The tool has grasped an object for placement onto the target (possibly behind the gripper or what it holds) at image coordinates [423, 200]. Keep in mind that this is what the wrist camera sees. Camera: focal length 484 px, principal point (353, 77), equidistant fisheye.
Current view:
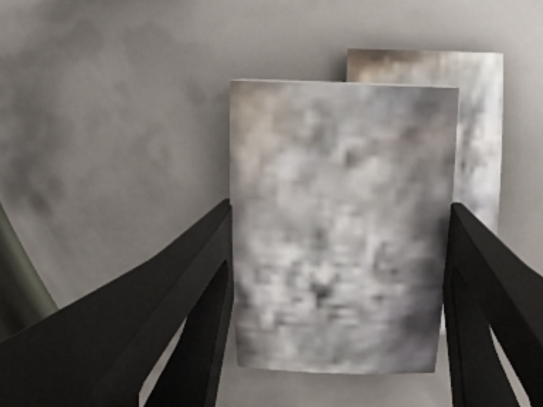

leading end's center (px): (340, 227)
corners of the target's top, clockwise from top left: (346, 47), (504, 52), (489, 333), (339, 336)
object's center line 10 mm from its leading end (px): (339, 241)
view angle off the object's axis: 19.3°
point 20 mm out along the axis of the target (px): (435, 217)
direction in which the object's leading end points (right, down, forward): [-0.01, -0.03, 1.00]
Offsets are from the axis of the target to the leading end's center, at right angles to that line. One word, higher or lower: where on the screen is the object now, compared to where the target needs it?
lower
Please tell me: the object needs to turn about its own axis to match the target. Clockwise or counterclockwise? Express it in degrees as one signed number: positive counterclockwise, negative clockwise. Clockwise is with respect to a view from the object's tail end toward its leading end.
0.5
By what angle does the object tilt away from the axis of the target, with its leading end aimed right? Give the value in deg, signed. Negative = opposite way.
-0.8
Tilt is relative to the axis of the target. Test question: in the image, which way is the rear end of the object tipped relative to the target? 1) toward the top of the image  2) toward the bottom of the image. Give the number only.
2
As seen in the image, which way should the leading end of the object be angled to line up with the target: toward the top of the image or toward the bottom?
bottom
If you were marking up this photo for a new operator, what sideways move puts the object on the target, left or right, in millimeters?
Right, 21.9 mm
